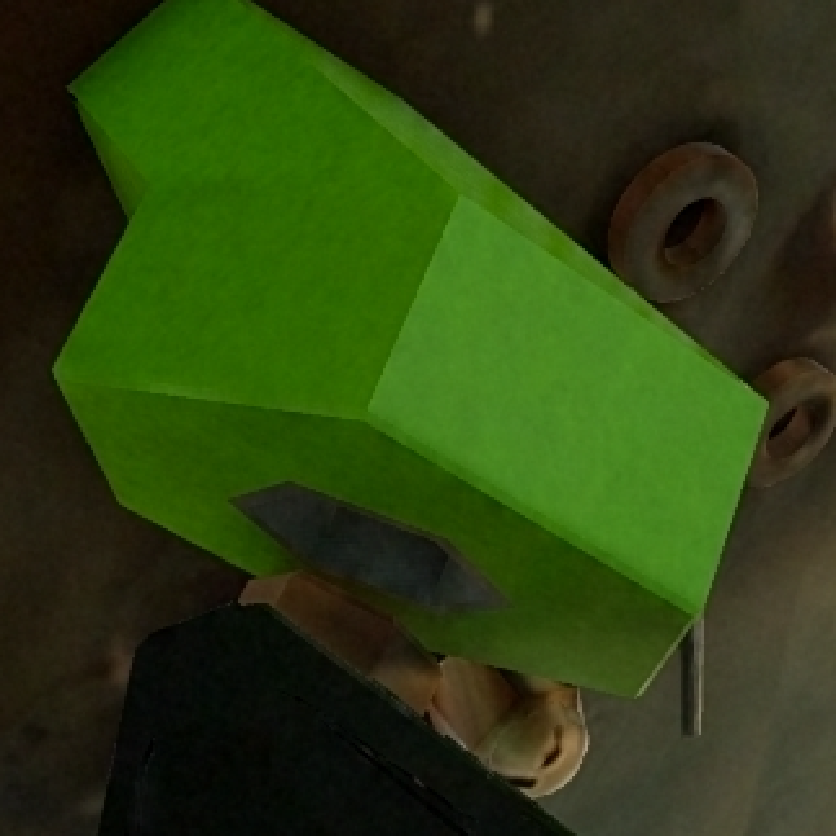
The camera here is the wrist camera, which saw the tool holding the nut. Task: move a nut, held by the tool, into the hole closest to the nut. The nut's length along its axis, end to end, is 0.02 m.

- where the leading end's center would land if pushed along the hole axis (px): (361, 591)
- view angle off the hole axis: 74.6 degrees
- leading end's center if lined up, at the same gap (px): (358, 580)
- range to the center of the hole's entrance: 12.3 cm
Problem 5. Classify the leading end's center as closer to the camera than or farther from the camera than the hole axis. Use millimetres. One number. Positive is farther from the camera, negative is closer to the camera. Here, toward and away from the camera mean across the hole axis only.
+12.8
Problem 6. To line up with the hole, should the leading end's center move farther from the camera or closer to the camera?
closer
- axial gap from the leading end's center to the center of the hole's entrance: 2.5 mm
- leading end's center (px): (350, 616)
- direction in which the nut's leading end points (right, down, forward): [0.43, -0.82, 0.38]
